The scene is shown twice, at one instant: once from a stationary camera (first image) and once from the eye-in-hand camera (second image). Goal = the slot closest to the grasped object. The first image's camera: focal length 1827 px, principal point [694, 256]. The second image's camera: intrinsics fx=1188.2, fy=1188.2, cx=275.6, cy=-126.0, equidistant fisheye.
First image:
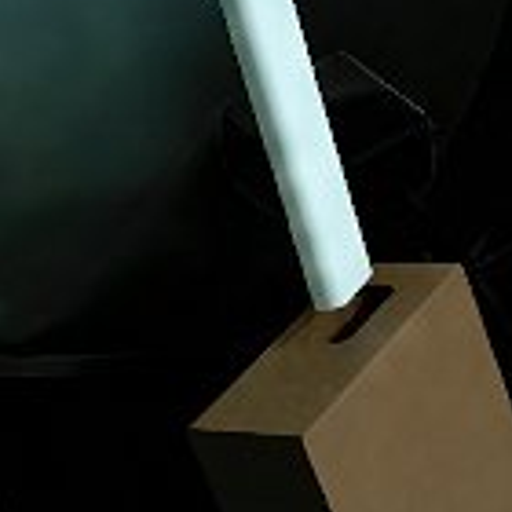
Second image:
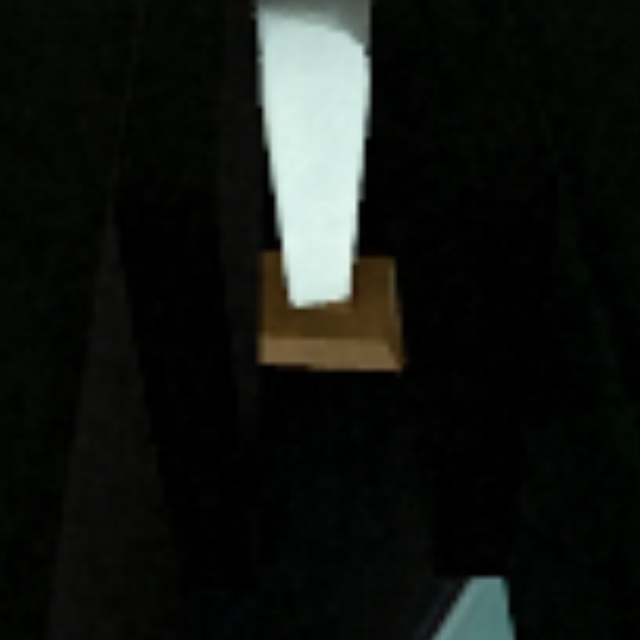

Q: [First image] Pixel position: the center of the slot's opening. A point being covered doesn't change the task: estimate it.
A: [351, 313]
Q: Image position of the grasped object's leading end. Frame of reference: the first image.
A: [344, 290]
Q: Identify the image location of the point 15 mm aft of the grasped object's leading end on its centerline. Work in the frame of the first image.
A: [296, 132]
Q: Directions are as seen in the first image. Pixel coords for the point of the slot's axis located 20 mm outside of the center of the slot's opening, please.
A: [275, 116]
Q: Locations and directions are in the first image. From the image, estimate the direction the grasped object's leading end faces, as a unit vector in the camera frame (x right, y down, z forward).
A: [0.20, 0.90, 0.38]
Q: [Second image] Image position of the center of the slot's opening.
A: [323, 292]
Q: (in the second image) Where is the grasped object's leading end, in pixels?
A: [318, 291]
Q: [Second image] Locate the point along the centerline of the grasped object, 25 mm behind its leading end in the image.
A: [318, 249]
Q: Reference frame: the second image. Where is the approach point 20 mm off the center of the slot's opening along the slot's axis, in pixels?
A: [303, 261]
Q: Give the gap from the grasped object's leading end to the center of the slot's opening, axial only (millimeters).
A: 2.7
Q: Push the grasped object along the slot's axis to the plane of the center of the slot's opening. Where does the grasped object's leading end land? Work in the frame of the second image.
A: [321, 295]
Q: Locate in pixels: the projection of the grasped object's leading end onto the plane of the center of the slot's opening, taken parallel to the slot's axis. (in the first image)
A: [353, 315]
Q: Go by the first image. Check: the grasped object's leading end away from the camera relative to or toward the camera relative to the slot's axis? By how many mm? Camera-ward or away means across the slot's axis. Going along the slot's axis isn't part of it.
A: 0.5 mm toward
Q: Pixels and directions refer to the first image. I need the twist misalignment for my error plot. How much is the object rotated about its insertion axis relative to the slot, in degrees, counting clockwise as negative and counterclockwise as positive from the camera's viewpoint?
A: 13°
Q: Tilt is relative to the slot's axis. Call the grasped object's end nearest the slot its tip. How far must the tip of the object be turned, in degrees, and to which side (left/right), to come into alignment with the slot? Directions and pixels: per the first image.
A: 4 degrees, right
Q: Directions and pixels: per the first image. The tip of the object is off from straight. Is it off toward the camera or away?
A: toward
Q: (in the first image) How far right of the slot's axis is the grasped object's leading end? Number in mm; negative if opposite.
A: 0.1
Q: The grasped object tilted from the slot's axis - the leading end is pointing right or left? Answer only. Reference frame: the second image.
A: Left
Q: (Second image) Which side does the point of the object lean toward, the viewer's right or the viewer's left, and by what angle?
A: The viewer's left, 7°
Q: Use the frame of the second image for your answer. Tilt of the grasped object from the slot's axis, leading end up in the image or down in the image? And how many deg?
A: 0 degrees
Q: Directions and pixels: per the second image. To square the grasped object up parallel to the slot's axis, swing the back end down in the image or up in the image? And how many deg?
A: 0 degrees
